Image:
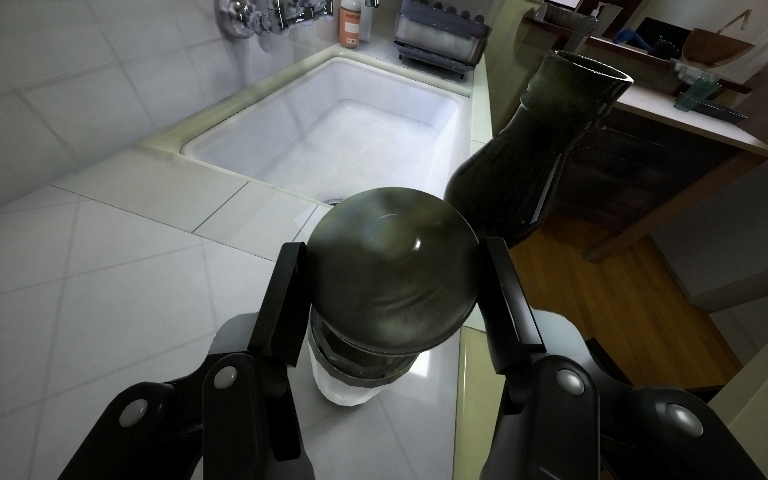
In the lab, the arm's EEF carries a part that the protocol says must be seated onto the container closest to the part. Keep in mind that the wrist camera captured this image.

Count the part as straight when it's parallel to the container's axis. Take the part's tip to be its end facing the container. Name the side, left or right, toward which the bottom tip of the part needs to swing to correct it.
left

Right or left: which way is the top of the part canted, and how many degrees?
Left, 11 degrees

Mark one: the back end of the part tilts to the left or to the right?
left

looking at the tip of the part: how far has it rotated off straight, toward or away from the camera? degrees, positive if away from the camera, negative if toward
+11°

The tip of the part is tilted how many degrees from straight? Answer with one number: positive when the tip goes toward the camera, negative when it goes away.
-11°

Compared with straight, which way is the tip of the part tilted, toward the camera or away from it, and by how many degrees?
Away from the camera, 11°

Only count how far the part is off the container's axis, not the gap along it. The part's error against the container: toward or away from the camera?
Away

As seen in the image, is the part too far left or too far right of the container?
Too far right
